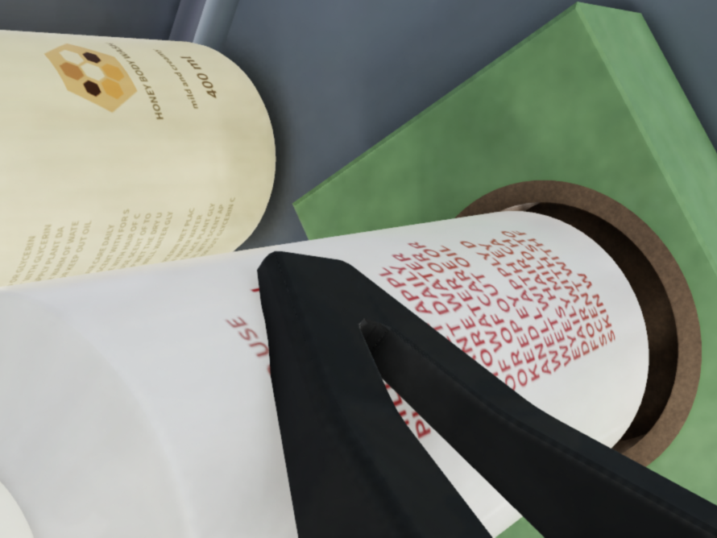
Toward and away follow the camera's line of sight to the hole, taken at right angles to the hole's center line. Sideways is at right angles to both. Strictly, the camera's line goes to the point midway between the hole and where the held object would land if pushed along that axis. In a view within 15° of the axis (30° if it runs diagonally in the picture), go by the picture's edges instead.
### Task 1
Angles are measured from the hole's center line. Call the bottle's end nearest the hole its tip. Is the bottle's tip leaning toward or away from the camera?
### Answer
It's leaning away from the camera.

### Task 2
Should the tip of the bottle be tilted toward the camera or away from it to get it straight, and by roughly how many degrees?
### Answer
Toward the camera, 3°

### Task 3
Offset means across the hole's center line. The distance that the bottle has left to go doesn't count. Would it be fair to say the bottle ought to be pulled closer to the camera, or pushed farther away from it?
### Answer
pulled

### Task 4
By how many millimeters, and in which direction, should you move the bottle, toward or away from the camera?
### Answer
3.4 mm toward the camera

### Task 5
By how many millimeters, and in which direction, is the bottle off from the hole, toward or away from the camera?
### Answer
3.4 mm away from the camera
